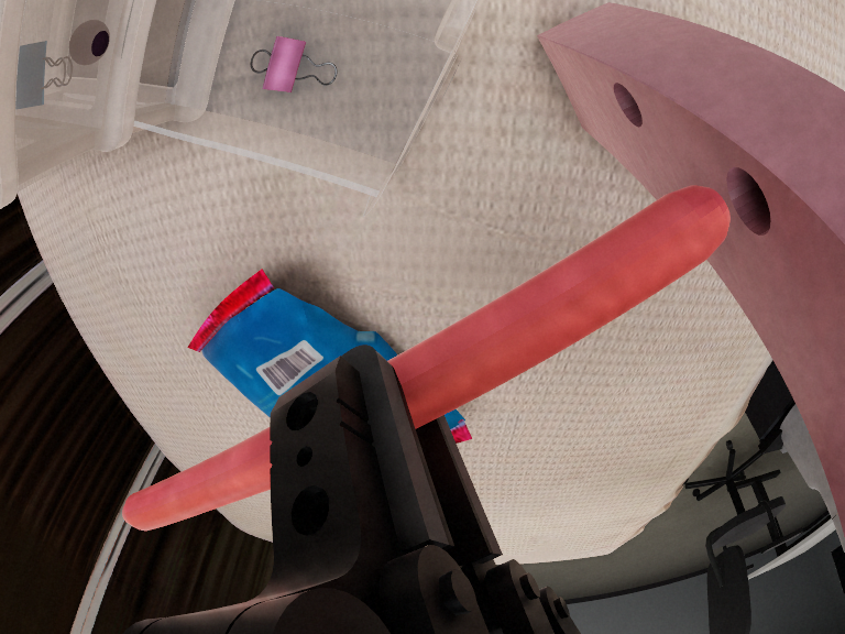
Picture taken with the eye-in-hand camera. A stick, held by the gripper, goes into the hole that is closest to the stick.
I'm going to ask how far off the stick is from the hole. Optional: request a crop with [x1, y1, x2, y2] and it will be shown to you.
[435, 0, 845, 410]
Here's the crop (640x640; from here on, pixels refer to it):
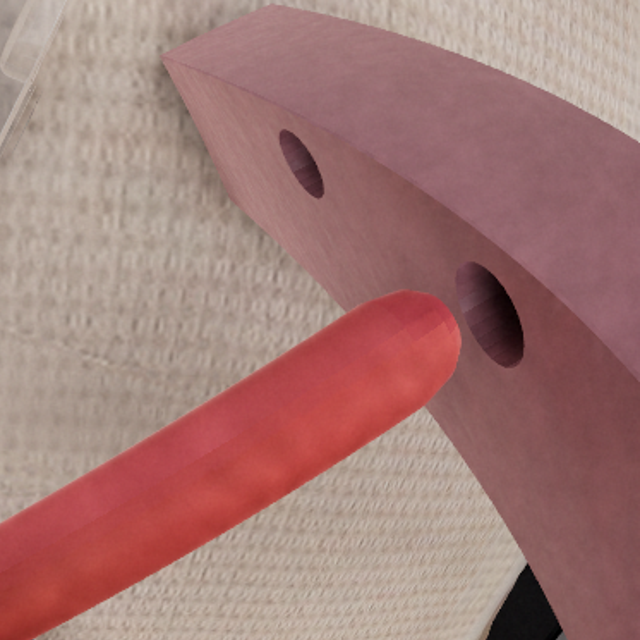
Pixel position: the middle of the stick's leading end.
[437, 325]
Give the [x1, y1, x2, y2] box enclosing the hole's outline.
[455, 261, 524, 367]
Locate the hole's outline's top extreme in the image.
[460, 263]
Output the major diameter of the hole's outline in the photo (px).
116 px
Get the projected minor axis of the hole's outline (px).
50 px
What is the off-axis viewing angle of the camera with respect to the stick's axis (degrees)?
54 deg
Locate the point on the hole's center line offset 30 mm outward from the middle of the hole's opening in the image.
[317, 409]
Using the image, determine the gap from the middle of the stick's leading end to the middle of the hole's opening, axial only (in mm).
10 mm
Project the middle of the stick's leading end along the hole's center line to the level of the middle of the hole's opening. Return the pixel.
[487, 297]
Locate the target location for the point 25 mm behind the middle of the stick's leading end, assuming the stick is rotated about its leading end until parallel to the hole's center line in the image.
[281, 408]
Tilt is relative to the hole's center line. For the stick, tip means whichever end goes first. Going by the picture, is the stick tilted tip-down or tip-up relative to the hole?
tip-up
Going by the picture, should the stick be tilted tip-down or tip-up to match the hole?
tip-down
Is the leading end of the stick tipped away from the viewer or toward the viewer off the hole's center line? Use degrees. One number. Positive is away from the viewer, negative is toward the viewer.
11
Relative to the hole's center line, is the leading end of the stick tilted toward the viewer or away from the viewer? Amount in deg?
away, 11 deg
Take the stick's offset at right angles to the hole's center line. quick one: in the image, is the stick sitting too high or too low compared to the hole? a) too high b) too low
a
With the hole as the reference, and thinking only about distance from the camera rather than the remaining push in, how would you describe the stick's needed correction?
Further from the camera
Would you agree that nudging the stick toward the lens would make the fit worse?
Yes
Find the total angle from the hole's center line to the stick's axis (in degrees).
11 deg
